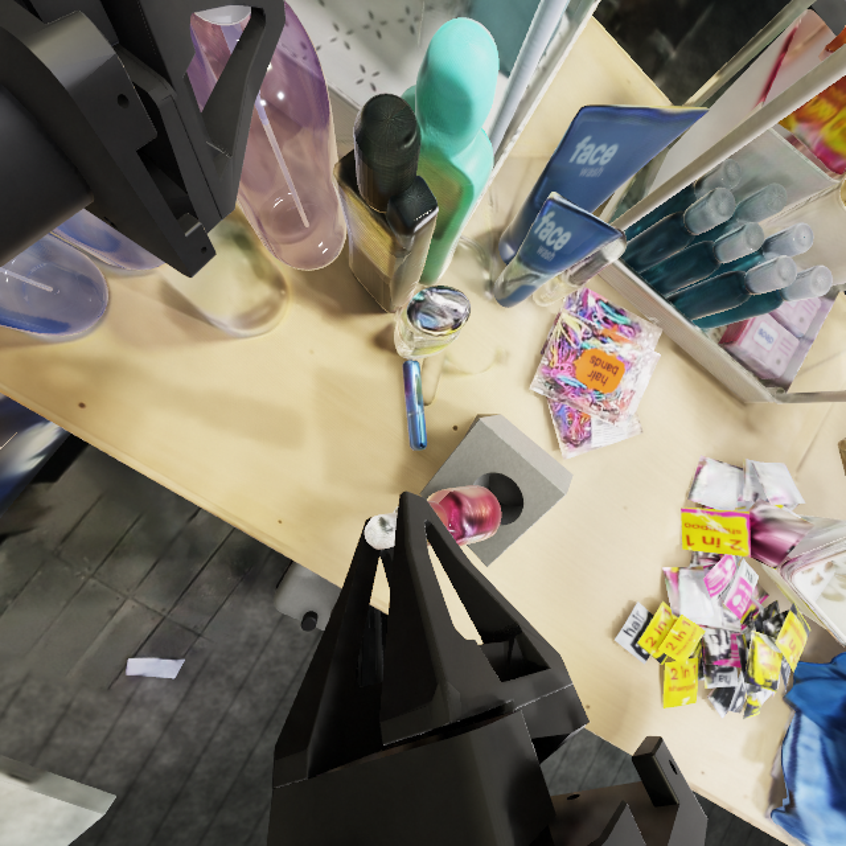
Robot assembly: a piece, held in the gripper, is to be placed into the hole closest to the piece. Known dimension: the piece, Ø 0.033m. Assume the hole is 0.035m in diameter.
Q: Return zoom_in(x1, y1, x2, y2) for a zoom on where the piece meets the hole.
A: zoom_in(260, 360, 580, 680)
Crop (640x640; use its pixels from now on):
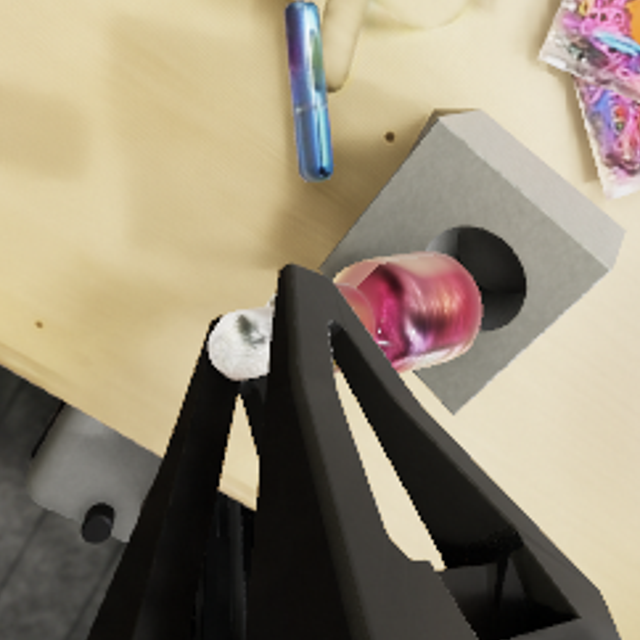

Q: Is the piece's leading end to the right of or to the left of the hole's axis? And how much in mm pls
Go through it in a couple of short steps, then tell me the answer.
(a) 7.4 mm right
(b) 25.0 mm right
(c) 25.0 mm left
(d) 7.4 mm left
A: Leading end at [438, 303], hole at [471, 278]
Gap along the axis ≈ 9.9 mm
Pushed straight in, it lands at [449, 293]
Its miss has a component of 22.3 px left
Scale that way ≈ 3.0 px/mm
Offset = 22.3 / 3.0 = 7.4 mm
Final answer: d

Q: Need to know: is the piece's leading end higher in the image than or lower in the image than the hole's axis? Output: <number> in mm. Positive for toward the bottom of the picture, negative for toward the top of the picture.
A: 6.6

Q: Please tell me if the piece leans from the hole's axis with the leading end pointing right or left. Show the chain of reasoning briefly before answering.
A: Leading end at [438, 303]
50 mm back along its center line: [344, 323]
If it were straight, that would be at [369, 370]
The difference has a component of 29.1 px left
At about 3.63 px/mm, that's 29.1 / 3.63 = 8.0 mm
Its rear end leans asin(8.0 / 50) = 9° that way, so its leading end points right
Final answer: right

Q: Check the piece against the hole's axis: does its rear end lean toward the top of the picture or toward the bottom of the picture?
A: up

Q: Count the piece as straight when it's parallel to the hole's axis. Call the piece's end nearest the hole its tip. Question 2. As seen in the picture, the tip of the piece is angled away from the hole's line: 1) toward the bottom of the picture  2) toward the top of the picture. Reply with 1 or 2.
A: 1

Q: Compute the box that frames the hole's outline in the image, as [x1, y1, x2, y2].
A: [421, 225, 526, 331]

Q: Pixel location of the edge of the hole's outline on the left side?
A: [420, 269]

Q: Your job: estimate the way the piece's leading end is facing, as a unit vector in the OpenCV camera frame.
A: [0.63, 0.13, 0.76]

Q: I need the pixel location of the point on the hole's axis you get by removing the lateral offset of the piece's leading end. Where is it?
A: [462, 288]
